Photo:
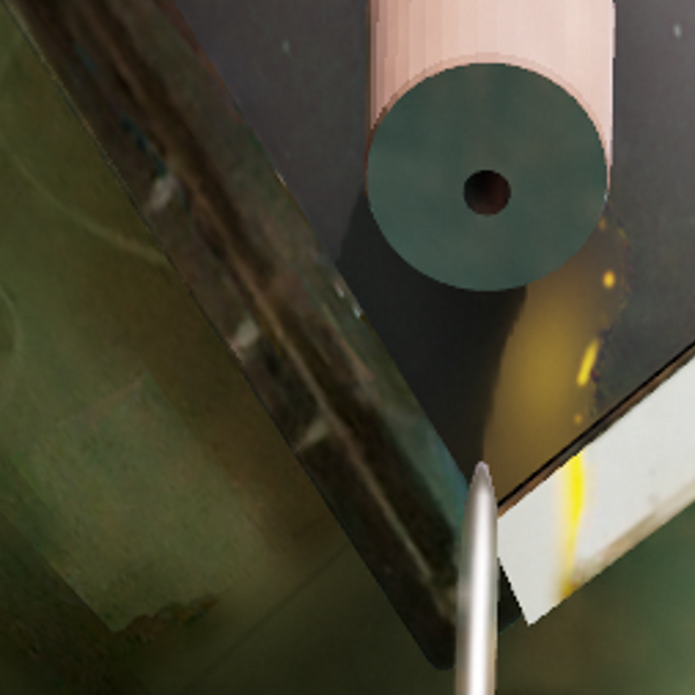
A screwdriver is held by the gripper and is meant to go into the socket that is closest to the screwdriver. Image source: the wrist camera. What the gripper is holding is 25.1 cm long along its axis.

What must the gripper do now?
Tilt the screwdriver's back end 8.3° to the far side, pivoting on its leading end. Then slide it straight in.
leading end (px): (481, 466)
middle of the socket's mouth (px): (486, 193)
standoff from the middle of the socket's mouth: 32.6 mm
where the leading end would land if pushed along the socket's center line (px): (486, 194)
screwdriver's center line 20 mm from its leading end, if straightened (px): (478, 629)
